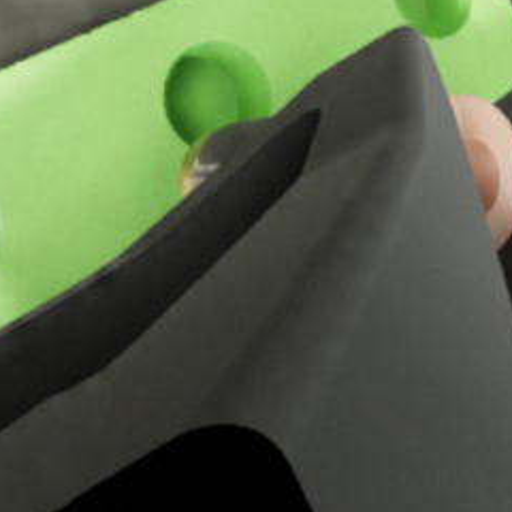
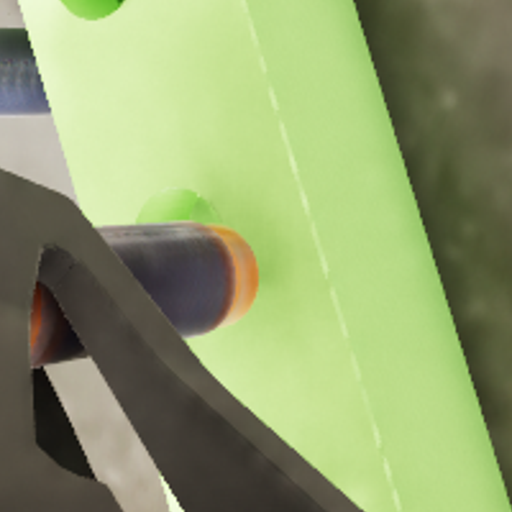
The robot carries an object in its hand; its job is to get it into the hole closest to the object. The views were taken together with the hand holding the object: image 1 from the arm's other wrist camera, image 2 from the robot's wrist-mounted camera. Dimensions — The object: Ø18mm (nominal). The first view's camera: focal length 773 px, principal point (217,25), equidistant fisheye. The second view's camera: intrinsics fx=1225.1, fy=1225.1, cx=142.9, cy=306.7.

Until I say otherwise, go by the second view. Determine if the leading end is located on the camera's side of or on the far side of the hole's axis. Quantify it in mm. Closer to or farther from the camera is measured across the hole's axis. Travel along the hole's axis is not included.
camera's side, 13 mm
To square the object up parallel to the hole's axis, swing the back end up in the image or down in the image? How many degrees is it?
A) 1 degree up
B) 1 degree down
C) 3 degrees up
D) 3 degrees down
D
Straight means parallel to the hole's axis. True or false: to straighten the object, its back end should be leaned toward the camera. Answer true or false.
false
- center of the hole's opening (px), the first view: (218,97)
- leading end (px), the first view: (226,180)
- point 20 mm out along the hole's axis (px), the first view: (263,83)
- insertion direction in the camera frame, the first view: [-0.33, 0.19, 0.92]
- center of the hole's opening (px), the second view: (177,244)
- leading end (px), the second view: (216,275)
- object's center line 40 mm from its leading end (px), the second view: (50,296)
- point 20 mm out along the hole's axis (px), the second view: (102,258)
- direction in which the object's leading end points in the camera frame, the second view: [0.61, -0.09, 0.79]
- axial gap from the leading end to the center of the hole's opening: 8 mm
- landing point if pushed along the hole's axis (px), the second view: (245,269)
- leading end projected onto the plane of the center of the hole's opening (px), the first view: (209,180)
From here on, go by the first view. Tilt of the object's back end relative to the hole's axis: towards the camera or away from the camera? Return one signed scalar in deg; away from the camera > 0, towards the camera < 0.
3
